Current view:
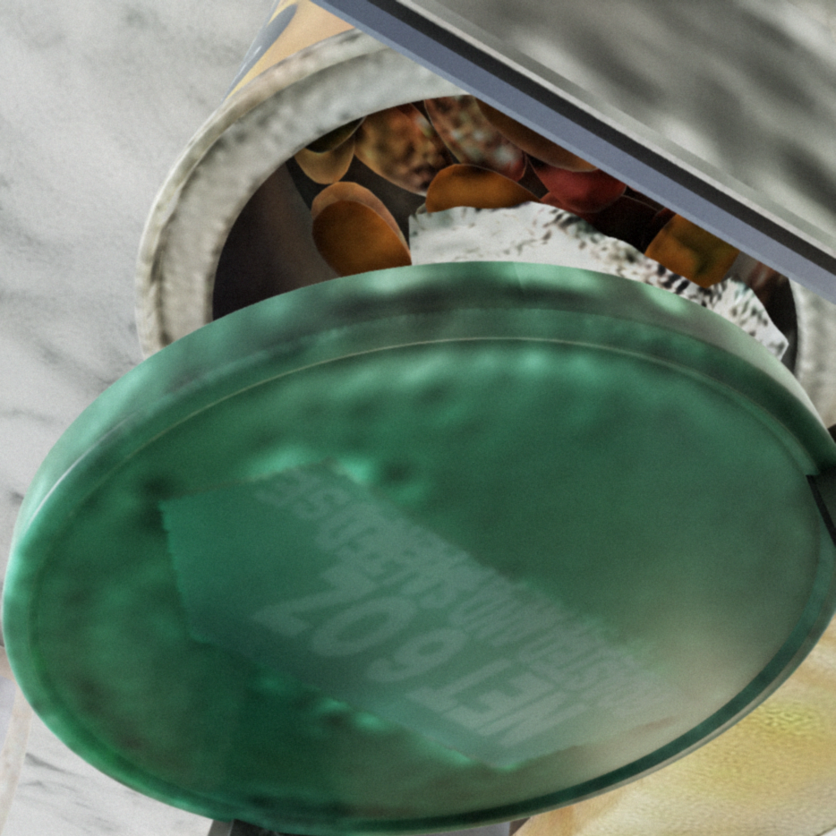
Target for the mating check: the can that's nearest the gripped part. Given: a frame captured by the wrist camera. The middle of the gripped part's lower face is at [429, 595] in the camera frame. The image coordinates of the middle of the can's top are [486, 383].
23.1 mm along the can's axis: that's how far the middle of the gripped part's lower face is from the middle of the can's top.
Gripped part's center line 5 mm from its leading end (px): [435, 633]
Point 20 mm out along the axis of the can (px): [466, 513]
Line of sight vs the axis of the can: 43 degrees
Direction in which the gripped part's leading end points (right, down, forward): [-0.10, -0.71, 0.70]
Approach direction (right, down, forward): [0.17, -0.72, 0.67]
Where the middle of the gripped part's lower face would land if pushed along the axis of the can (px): [455, 445]
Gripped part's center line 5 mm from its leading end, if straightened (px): [423, 633]
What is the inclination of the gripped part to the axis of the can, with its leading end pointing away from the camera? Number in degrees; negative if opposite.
3
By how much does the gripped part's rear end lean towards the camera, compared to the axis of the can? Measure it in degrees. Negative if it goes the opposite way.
3
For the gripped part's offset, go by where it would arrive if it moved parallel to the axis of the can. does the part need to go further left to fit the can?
no
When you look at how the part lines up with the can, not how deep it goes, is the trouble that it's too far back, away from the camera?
Yes
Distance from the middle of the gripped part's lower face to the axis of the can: 11.4 mm
